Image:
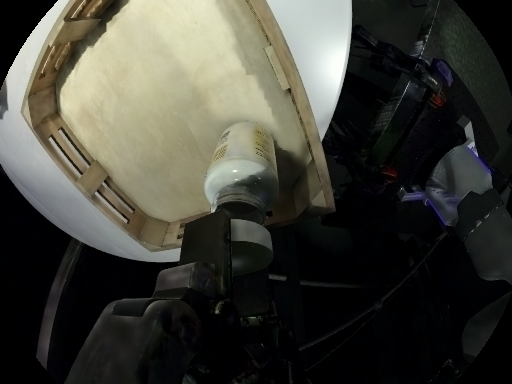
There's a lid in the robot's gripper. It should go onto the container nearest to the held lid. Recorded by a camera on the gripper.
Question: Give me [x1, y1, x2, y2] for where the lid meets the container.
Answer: [130, 130, 290, 290]
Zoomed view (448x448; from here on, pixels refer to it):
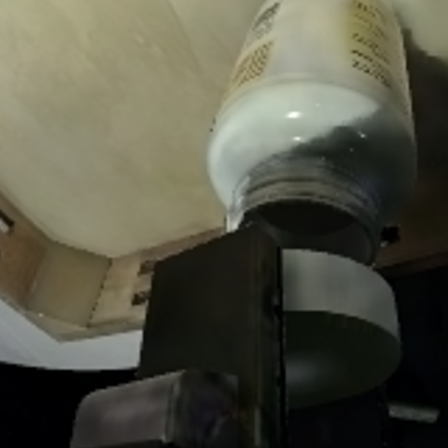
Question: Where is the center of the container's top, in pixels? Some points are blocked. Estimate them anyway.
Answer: (302, 249)
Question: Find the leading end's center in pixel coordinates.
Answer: (288, 315)
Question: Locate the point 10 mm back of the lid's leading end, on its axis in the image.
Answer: (290, 362)
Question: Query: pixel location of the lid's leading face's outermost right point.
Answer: (392, 313)
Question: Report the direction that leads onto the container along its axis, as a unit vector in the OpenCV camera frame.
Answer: [0.02, -0.69, 0.72]
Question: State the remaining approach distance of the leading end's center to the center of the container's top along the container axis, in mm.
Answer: 24 mm
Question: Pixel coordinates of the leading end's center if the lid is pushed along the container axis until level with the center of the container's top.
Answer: (299, 220)
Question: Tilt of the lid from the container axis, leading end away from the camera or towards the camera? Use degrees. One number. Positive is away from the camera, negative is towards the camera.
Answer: 1
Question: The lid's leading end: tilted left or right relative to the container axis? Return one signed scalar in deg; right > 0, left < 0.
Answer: -7
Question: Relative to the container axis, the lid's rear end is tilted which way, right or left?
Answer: right
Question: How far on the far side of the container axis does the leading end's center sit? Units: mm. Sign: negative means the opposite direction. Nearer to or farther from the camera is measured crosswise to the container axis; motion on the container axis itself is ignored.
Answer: -10
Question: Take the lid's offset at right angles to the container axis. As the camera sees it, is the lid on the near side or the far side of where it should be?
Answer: the near side
